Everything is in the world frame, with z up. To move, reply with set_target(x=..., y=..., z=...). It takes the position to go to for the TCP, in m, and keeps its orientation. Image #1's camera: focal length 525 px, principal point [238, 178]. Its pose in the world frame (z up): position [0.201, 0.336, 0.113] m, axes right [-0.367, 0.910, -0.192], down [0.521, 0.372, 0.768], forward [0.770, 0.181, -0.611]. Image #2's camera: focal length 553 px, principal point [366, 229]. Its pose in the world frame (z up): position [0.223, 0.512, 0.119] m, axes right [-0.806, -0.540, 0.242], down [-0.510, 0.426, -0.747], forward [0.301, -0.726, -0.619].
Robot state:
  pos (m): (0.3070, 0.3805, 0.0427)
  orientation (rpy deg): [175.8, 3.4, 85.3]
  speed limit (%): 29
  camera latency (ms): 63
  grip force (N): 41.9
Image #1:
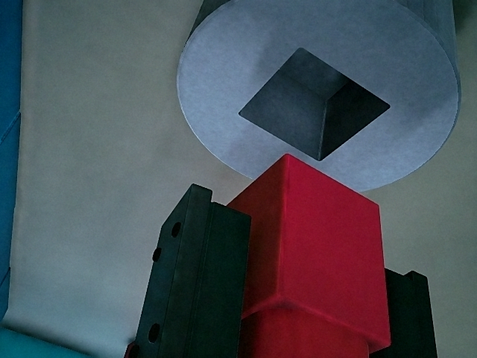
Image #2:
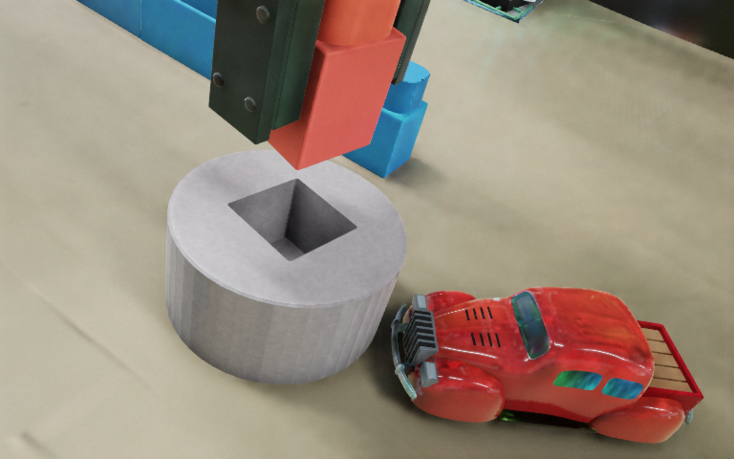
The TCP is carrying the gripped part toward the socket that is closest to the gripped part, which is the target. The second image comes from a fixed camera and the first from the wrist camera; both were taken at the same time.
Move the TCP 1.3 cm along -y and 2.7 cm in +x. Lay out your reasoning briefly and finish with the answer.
Now at (0.3070, 0.3805, 0.0427)
Move by (0.0270, -0.0130, 0.0000)
x: 0.3070 + 0.0270 = 0.3340
y: 0.3805 - 0.0130 = 0.3675
z: 0.0427 + 0.0000 = 0.0427
=> set_target(x=0.3340, y=0.3675, z=0.0427)

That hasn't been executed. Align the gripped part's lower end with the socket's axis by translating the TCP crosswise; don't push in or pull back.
set_target(x=0.3047, y=0.3794, z=0.0427)
